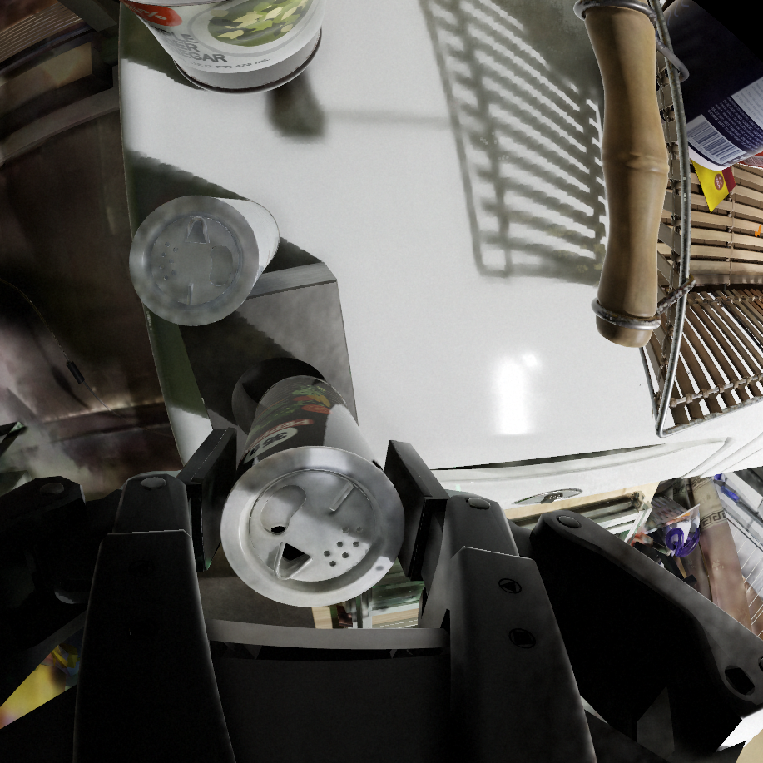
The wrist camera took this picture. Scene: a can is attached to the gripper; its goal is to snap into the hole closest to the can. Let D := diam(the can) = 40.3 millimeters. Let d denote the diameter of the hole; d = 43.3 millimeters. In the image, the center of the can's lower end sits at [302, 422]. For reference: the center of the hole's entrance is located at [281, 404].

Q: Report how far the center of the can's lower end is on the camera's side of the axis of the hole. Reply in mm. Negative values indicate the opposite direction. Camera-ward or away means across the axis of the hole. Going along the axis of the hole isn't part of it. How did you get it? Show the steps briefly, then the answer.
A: Leading end at [302, 422], hole at [281, 404]
Gap along the axis ≈ 6.1 mm
Pushed straight in, it lands at [301, 415]
Its miss has a component of 11.8 px farther from the camera
Scale that way ≈ 2.04 px/mm
Offset = 11.8 / 2.04 = 5.8 mm
Answer: -5.8

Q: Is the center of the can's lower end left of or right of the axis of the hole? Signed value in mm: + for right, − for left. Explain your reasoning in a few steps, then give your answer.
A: Leading end at [302, 422], hole at [281, 404]
Gap along the axis ≈ 6.1 mm
Pushed straight in, it lands at [301, 415]
Its miss has a component of 19.1 px right
Scale that way ≈ 2.31 px/mm
Offset = 19.1 / 2.31 = 8.3 mm
Answer: +8.3

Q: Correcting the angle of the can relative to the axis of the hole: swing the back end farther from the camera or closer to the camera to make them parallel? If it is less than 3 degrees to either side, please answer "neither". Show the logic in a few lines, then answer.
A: If it were straight, the can would be seen about 30° from end-on
It's seen about 15° from end-on
Its back end leans 30 - 15 = 15° closer to the camera, so its leading end points farther from the camera
Answer: Farther

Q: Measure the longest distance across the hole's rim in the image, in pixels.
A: 100

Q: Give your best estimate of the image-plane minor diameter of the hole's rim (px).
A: 89

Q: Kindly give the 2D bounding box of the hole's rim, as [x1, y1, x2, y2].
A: [231, 357, 331, 447]

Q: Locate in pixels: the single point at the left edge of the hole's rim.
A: [232, 407]

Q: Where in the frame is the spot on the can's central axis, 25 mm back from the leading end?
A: [303, 440]

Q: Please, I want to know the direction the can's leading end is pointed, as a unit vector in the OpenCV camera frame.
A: [-0.11, -0.37, 0.92]

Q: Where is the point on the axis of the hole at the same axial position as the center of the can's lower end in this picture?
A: [281, 411]

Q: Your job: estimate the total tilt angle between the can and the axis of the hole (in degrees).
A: 14
